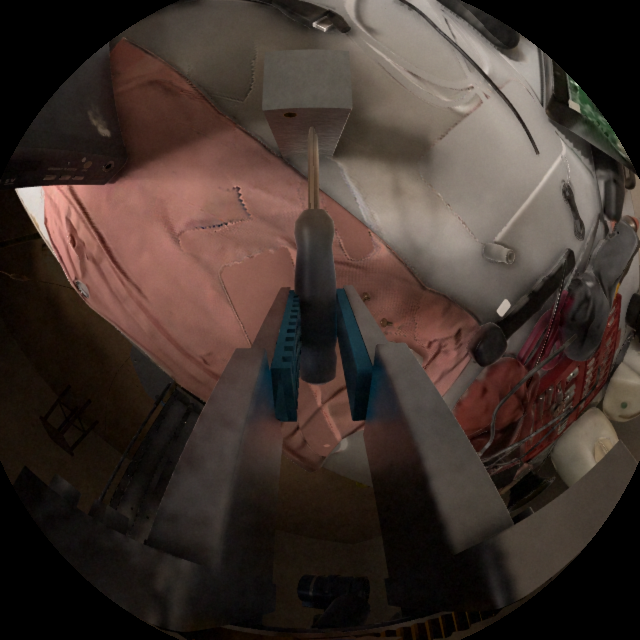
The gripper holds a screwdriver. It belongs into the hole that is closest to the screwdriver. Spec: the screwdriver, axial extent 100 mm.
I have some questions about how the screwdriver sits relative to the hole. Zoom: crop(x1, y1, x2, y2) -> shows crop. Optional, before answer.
crop(250, 80, 350, 180)
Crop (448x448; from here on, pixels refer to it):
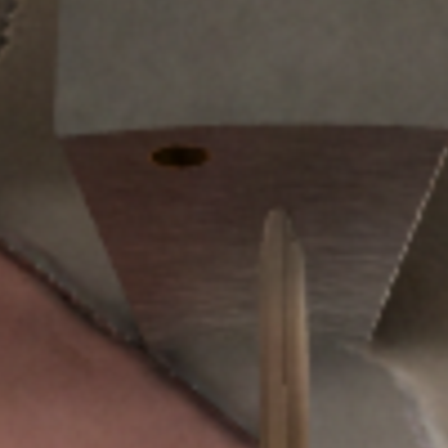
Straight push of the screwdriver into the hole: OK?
No. Tilt the screwdriver's rear end 11 degrees farther from the camera, pivoting on its leading end. Shift the screwdriver 8 mm left and 8 mm closer to the camera. Then push it straight in.
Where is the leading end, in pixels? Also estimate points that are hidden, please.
x=279, y=209
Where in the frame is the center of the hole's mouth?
x=180, y=157
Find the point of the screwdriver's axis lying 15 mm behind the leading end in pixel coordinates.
x=283, y=352
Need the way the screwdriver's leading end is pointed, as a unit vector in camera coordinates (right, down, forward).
[-0.03, -0.97, -0.22]
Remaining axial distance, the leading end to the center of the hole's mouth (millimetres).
2 mm
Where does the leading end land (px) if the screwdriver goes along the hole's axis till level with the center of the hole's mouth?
x=279, y=188
